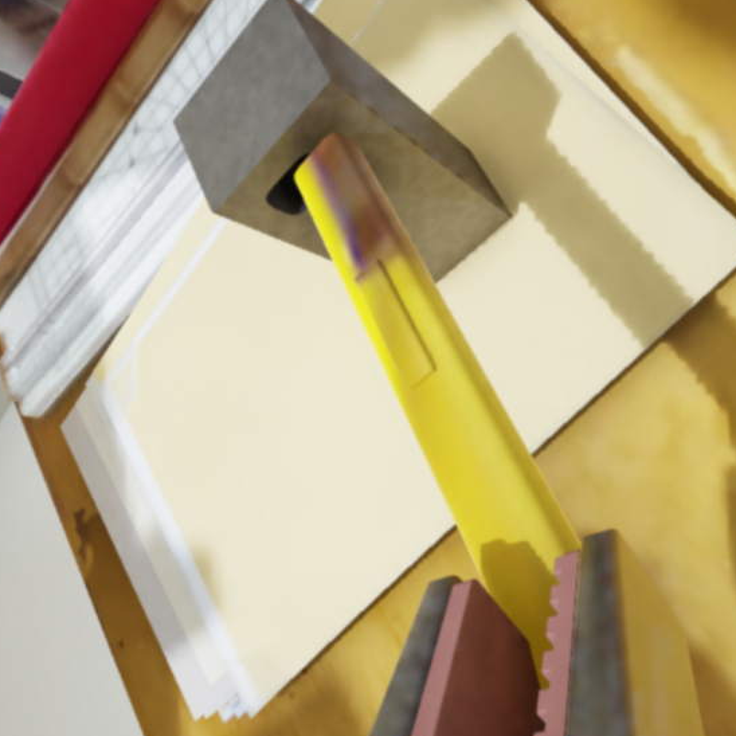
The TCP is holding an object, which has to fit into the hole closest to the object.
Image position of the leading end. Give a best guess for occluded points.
[324, 158]

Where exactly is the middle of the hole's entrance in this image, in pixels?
[302, 185]

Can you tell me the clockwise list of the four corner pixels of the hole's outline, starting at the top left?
[308, 147], [344, 169], [297, 218], [259, 201]

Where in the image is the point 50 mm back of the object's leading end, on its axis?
[417, 340]

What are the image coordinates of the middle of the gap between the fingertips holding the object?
[552, 629]

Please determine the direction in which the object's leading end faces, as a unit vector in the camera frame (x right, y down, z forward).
[-0.42, -0.79, 0.44]

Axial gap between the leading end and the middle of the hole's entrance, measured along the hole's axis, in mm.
1.2 mm

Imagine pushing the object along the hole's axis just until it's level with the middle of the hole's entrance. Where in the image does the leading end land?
[322, 154]

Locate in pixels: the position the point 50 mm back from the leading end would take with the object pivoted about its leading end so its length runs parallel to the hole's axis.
[428, 355]

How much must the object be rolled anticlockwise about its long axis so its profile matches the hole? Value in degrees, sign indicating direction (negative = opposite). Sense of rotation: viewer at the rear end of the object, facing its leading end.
+0.3

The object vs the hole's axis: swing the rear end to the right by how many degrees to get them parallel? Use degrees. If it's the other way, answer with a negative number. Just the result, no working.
+0.7

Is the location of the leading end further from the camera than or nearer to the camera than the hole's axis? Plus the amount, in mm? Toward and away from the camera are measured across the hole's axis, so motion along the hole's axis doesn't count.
Nearer, 5.3 mm

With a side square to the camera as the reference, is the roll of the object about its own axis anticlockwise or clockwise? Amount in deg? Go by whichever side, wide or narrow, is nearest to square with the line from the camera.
Anticlockwise, 25.5°

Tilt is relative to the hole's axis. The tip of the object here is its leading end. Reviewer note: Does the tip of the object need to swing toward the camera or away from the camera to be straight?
The tip needs to swing 6.9° toward the camera.

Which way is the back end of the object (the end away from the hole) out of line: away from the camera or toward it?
Toward it
